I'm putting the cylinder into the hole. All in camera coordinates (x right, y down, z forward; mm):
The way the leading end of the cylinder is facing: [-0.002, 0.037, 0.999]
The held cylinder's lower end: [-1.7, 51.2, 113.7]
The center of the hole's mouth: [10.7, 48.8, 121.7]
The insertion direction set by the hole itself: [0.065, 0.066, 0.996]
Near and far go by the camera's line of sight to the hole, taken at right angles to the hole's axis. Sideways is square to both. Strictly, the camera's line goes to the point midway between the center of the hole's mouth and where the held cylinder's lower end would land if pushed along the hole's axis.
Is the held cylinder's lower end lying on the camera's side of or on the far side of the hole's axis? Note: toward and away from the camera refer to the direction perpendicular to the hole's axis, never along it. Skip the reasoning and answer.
far side

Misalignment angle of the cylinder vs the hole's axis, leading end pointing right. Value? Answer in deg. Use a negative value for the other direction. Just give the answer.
-4

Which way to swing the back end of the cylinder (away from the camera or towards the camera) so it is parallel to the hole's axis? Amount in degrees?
towards, 1°

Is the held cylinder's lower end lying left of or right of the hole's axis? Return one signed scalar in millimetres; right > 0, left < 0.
-11.6
